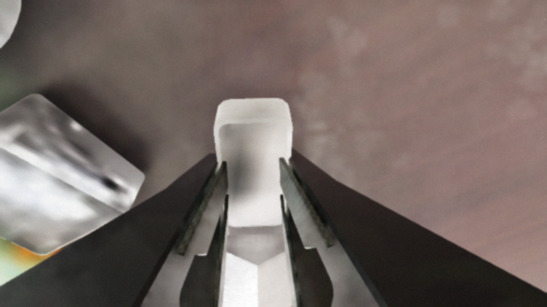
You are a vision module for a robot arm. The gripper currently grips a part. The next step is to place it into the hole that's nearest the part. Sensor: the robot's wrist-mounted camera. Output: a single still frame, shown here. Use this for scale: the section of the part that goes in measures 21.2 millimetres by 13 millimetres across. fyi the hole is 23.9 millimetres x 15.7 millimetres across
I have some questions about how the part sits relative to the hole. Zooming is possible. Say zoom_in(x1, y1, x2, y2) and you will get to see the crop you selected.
zoom_in(120, 47, 380, 307)
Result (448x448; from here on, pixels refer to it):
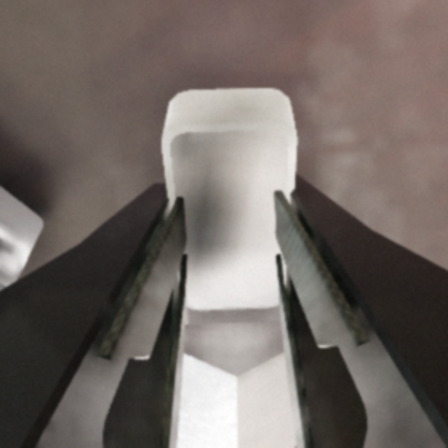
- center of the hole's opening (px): (235, 296)
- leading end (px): (234, 287)
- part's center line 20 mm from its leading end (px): (231, 212)
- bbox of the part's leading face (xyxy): [186, 264, 282, 314]
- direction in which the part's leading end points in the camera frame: [-0.01, 0.81, 0.59]
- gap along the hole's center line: 5.8 mm
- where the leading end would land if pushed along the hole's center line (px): (234, 308)
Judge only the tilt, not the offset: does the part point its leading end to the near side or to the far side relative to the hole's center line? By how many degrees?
4° to the far side
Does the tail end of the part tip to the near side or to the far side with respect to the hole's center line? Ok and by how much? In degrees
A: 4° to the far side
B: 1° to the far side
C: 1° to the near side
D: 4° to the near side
D
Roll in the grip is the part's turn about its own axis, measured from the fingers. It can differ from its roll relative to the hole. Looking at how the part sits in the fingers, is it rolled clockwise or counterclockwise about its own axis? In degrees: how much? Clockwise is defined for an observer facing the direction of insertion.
1° clockwise
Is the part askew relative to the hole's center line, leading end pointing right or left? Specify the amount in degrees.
1° right
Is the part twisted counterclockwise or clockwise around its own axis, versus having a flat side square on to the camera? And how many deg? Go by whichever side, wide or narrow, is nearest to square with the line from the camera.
1° clockwise
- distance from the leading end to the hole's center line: 3.6 mm
